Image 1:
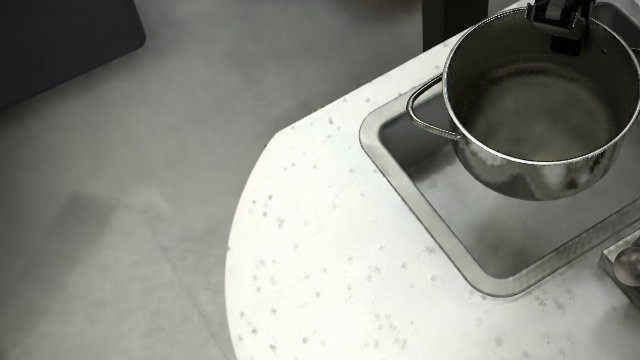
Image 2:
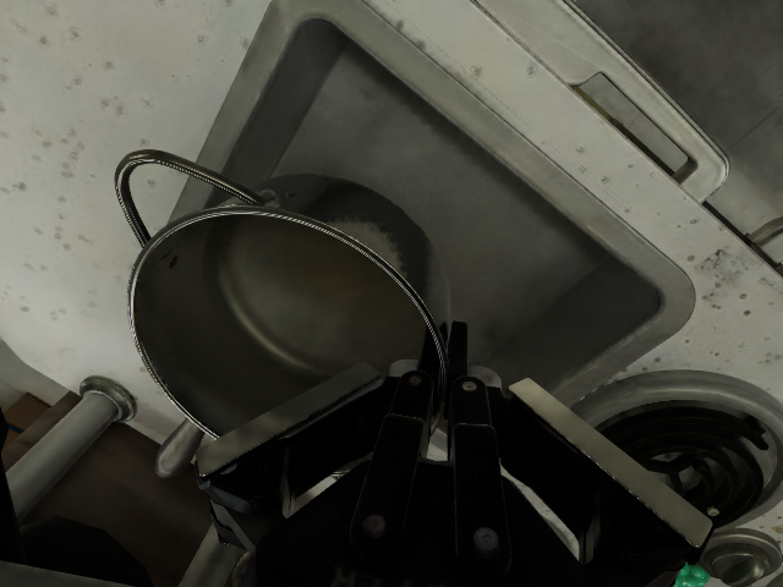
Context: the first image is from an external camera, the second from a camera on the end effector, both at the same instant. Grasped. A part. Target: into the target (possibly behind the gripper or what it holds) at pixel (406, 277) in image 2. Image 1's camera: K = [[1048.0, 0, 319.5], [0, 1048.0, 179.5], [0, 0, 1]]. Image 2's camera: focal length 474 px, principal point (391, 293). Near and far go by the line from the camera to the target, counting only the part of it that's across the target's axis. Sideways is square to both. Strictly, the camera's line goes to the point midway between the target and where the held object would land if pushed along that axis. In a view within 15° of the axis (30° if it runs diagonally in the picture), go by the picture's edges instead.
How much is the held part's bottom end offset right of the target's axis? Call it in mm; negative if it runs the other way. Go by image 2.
-33
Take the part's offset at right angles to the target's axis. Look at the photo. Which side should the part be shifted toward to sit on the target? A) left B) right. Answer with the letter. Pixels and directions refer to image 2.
B
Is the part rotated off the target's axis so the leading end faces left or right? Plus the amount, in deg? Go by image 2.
right, 0.9 degrees
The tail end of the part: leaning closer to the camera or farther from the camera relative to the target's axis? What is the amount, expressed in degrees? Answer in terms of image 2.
farther, 0.9 degrees
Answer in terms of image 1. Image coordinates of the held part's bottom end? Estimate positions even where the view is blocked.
(534, 133)
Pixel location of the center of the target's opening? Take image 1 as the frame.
(556, 129)
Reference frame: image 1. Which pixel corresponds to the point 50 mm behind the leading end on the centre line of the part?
(540, 91)
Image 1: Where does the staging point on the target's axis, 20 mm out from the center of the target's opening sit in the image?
(559, 113)
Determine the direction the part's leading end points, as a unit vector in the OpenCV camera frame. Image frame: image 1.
[0.10, 0.52, 0.85]
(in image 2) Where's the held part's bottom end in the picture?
(332, 286)
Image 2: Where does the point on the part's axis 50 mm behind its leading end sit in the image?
(293, 346)
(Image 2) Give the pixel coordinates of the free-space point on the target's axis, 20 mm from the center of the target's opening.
(400, 295)
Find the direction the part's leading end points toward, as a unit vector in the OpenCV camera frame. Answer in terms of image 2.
[0.21, -0.51, 0.84]
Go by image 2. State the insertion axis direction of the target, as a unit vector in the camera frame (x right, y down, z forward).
[0.19, -0.50, 0.84]
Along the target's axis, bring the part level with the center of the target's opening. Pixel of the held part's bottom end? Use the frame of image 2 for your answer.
(350, 256)
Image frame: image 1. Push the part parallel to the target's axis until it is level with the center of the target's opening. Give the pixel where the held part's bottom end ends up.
(531, 160)
